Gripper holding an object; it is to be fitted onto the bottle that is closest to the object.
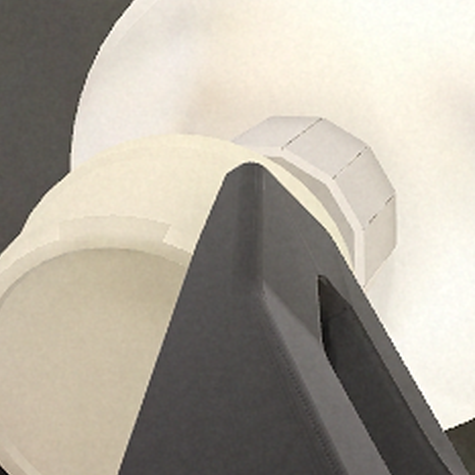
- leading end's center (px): [188, 292]
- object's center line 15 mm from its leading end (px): [153, 346]
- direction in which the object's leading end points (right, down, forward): [0.21, -0.29, 0.93]
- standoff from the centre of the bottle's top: 38.6 mm
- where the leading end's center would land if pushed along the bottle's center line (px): [285, 206]
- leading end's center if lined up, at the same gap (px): [158, 345]
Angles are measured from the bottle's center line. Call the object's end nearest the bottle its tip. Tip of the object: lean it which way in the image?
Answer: Right
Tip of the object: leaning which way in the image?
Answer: Left
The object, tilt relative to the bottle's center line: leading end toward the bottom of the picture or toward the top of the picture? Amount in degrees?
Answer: 4° up
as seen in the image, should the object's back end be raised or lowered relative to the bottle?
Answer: it should be raised.
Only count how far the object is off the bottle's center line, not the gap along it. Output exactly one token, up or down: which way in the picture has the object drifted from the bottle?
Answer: up
